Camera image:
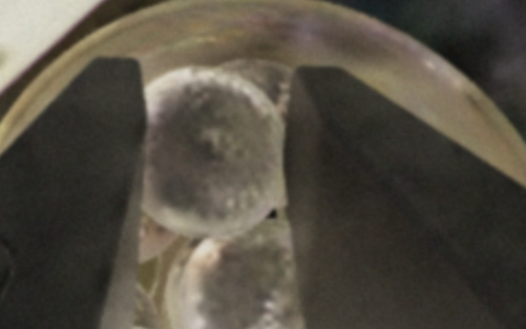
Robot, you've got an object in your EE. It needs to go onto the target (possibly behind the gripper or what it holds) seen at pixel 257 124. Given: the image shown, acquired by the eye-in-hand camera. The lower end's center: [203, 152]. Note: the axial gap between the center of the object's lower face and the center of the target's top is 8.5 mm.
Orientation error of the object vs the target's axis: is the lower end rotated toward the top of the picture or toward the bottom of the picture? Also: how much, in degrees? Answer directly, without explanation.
4° up
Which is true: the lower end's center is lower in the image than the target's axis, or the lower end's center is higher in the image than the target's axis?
Lower
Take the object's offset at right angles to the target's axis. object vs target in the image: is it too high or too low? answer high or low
low
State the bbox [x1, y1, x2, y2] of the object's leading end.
[117, 68, 289, 240]
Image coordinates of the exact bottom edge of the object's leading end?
[208, 240]
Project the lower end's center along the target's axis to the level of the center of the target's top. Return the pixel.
[198, 172]
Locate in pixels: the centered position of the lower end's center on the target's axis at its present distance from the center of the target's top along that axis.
[265, 102]
